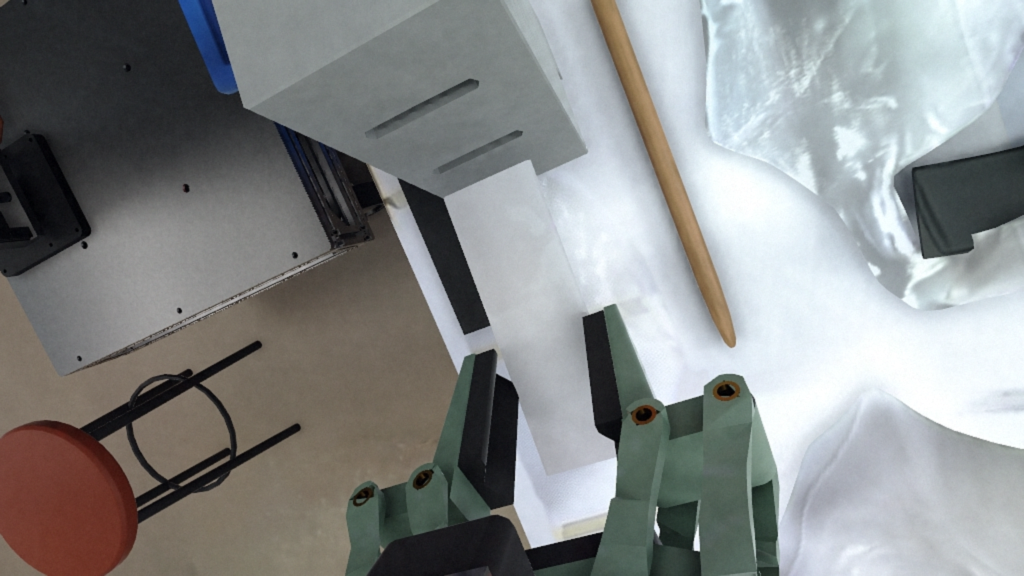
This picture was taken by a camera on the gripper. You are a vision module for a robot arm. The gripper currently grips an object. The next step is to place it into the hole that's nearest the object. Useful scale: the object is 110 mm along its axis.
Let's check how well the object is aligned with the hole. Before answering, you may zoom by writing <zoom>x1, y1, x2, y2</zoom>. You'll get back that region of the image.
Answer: <zoom>250, 50, 740, 540</zoom>
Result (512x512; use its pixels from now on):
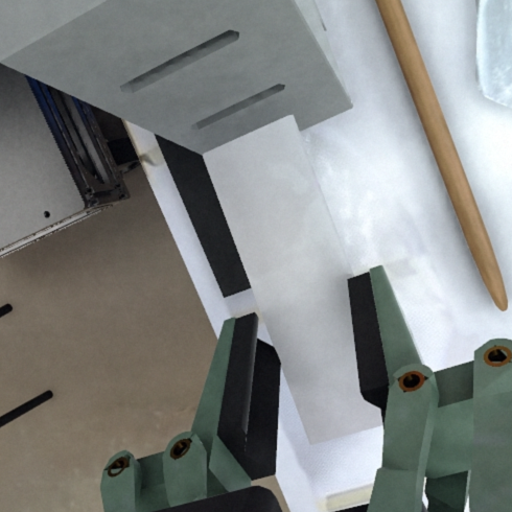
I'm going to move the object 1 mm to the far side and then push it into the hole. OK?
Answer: Not yet. Tilt the object's tail end 5.1 degrees to the near side, pivoting on its leading end. Then make that move, and guide it straight in.
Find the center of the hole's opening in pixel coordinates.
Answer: (236, 107)
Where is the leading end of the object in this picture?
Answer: (246, 135)
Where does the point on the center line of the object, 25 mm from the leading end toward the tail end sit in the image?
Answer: (271, 201)
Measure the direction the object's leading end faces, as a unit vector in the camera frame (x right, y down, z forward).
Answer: [-0.35, -0.94, 0.04]
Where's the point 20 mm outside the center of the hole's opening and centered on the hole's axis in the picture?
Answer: (255, 158)
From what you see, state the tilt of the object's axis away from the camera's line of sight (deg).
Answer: 76.1 degrees
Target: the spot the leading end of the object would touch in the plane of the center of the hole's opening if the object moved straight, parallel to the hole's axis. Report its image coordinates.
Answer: (236, 106)
